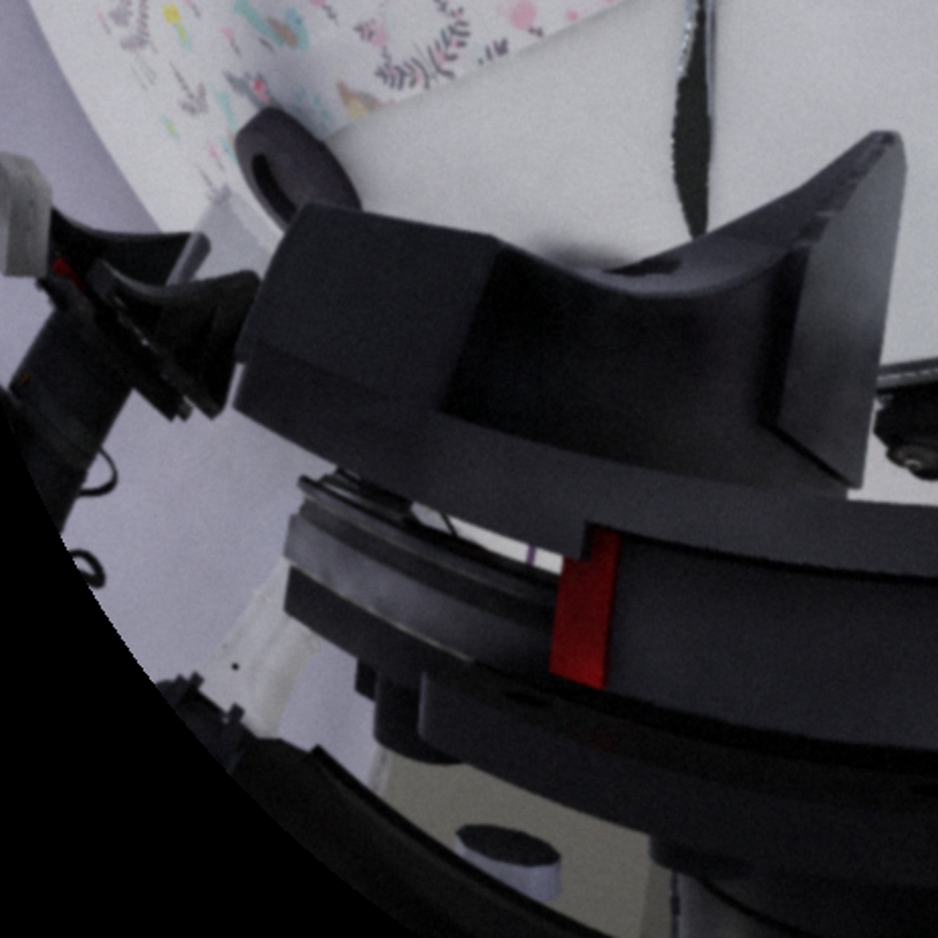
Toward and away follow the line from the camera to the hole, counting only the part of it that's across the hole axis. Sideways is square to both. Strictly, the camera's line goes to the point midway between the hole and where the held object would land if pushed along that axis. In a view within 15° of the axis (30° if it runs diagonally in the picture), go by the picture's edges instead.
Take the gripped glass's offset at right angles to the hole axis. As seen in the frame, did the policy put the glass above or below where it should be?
Above

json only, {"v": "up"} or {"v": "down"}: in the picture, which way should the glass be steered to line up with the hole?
{"v": "down"}

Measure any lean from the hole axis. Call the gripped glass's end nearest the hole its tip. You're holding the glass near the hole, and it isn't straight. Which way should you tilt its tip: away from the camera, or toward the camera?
away

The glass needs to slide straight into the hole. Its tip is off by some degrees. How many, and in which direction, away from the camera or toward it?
7 degrees, toward the camera.

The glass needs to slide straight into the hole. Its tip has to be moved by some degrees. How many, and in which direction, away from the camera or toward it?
7 degrees, away from the camera.
